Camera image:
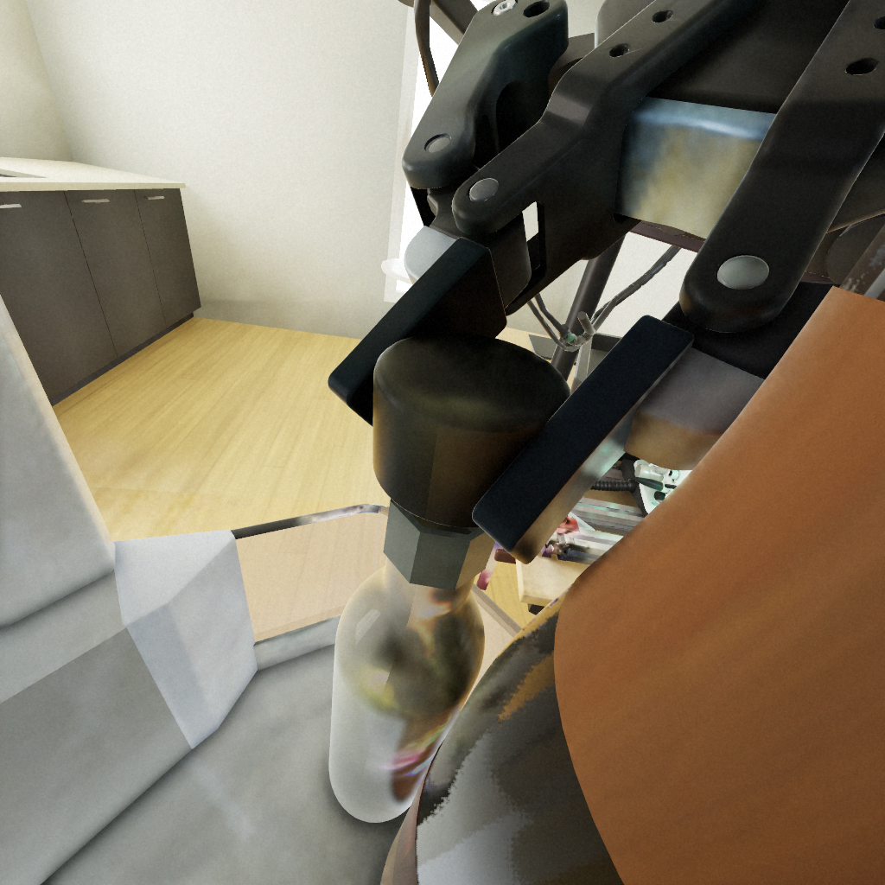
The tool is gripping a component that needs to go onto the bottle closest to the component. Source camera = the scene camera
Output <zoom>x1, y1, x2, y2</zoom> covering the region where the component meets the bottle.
<zoom>240, 320, 650, 730</zoom>
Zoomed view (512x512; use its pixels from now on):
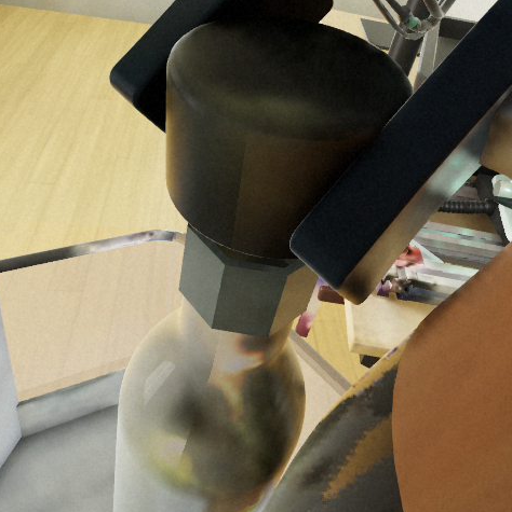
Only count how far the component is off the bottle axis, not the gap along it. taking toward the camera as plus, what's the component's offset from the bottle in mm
+5.0 mm
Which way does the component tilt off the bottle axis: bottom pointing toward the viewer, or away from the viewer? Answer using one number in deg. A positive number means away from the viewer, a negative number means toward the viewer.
5.1
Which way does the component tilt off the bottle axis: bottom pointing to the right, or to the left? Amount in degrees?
Right, 2.1°
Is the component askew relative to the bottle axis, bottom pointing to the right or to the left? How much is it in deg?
Right, 2.1°
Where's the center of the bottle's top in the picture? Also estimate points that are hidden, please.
(259, 217)
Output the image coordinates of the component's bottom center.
(270, 179)
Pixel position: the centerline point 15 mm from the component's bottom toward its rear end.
(287, 95)
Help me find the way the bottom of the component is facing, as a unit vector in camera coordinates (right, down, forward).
[-0.13, 0.77, 0.63]
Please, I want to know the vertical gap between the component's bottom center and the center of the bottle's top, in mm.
12.3 mm
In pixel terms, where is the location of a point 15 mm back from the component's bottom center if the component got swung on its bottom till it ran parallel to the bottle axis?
(293, 91)
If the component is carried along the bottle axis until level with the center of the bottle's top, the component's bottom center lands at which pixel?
(255, 237)
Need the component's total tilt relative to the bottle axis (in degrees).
5.5°
